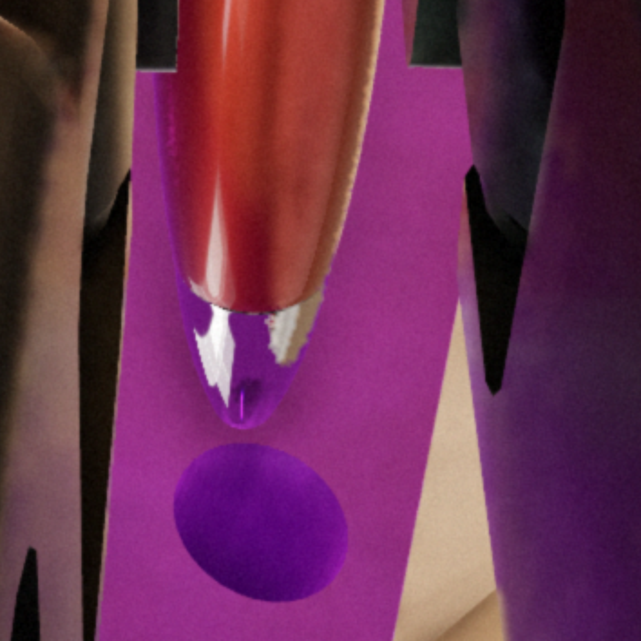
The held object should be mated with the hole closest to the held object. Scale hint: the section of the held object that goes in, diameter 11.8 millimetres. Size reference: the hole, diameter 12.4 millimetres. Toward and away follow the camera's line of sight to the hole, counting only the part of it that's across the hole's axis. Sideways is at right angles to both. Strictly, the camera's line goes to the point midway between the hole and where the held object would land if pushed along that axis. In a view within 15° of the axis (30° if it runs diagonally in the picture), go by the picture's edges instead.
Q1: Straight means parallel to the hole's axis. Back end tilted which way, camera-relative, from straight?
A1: Toward the camera.
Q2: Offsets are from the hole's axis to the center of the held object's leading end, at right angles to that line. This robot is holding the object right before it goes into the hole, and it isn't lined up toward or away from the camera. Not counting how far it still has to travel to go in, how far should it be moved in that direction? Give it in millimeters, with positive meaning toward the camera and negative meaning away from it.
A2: +2 mm
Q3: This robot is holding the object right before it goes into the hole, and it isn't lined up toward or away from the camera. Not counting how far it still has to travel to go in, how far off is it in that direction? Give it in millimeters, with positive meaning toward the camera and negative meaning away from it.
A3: -2 mm
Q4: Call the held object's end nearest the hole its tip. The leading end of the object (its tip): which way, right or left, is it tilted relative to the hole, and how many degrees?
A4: Right, 13°
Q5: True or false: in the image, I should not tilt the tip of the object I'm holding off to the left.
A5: False
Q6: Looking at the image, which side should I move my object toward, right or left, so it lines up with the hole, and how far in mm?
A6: Right, 4 mm
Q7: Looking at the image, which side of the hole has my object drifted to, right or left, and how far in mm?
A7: Left, 4 mm
